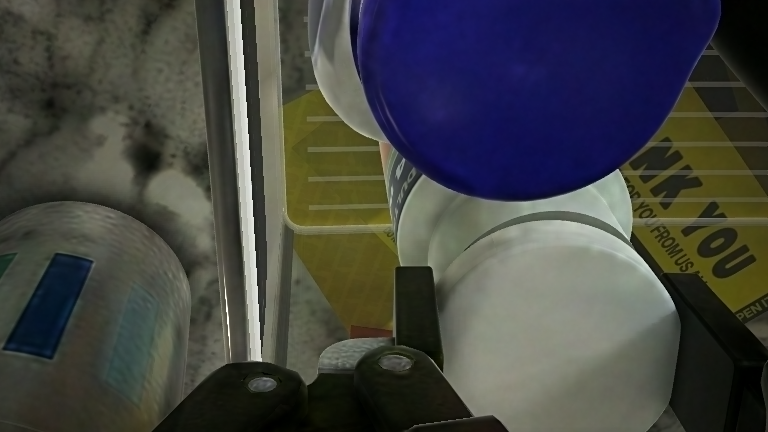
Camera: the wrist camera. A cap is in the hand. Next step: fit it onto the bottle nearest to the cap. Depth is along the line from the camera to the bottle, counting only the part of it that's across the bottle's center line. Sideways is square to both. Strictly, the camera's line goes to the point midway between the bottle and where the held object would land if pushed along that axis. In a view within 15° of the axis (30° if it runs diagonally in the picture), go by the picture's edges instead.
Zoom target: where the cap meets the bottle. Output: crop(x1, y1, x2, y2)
crop(340, 32, 740, 432)
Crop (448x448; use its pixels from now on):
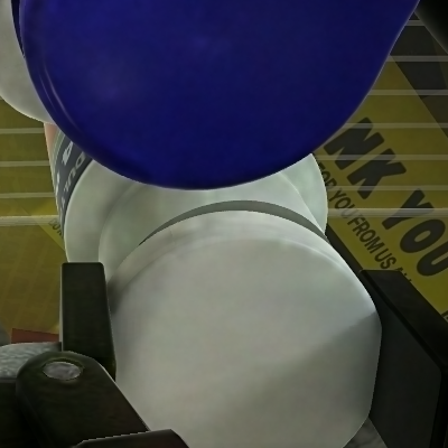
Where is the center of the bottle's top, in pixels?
(226, 302)
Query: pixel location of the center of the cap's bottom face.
(228, 339)
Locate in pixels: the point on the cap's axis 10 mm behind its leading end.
(238, 367)
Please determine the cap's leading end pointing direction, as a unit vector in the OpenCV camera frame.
[0.01, -0.33, 0.95]
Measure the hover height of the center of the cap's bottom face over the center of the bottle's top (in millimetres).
6.7
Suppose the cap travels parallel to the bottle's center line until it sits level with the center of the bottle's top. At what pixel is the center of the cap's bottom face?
(219, 315)
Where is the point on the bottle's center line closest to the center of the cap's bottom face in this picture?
(235, 325)
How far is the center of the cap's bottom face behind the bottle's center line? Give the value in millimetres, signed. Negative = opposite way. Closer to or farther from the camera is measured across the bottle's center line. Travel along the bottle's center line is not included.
2.3
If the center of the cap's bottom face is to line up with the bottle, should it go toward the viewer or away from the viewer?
toward
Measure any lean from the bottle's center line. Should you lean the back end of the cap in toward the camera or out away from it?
away
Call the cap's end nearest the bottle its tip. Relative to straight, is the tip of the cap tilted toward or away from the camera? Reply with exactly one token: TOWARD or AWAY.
AWAY
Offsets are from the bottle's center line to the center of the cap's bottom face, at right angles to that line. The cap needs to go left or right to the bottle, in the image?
Right
